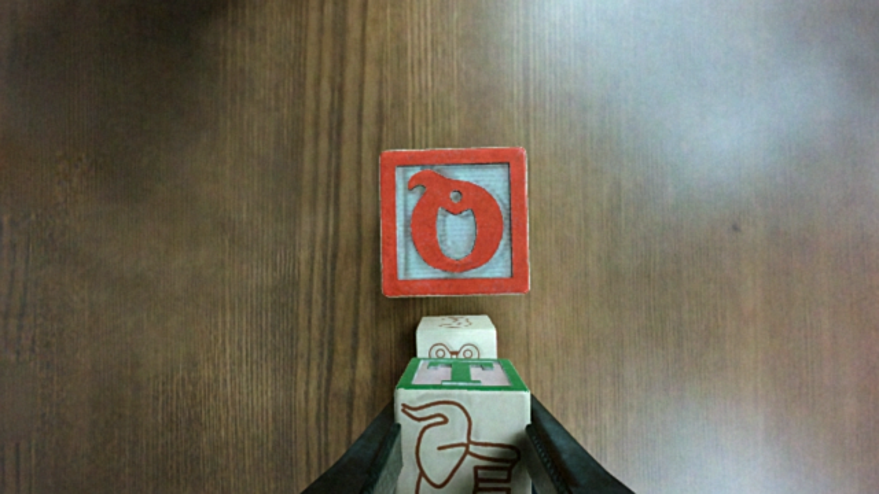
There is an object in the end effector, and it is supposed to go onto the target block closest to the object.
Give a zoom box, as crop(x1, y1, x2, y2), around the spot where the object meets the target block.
crop(320, 264, 550, 494)
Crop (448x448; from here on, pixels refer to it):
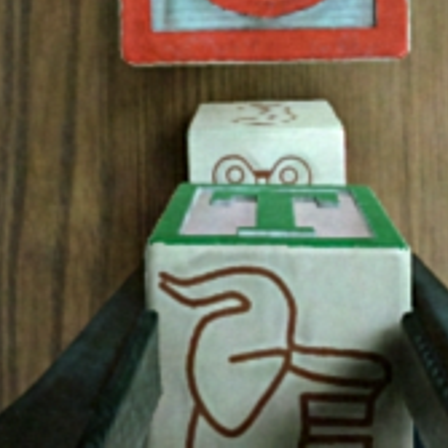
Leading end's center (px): (274,283)
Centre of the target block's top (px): (267,207)
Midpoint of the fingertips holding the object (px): (274,292)
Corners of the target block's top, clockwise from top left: (185,131), (345,127), (350,284), (190,287)
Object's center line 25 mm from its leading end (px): (276,365)
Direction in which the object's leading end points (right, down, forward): [0.05, 0.09, 0.99]
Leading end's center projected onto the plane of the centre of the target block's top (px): (269,222)
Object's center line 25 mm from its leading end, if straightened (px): (280,381)
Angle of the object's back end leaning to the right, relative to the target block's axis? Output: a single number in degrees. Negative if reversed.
-1
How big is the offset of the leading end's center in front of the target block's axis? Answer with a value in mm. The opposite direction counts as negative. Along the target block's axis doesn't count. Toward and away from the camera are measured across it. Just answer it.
-2.8
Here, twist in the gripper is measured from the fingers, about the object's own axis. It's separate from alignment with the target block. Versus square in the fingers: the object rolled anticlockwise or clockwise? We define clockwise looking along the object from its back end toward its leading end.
Clockwise
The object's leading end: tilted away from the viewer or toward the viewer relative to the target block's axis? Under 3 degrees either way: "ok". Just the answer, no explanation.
Away
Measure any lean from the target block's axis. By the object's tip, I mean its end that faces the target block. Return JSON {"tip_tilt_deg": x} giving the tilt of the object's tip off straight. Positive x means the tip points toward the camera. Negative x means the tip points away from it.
{"tip_tilt_deg": -4}
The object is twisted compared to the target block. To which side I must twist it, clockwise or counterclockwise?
Counterclockwise
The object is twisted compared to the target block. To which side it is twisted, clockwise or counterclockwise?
Clockwise
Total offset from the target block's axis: 2.9 mm
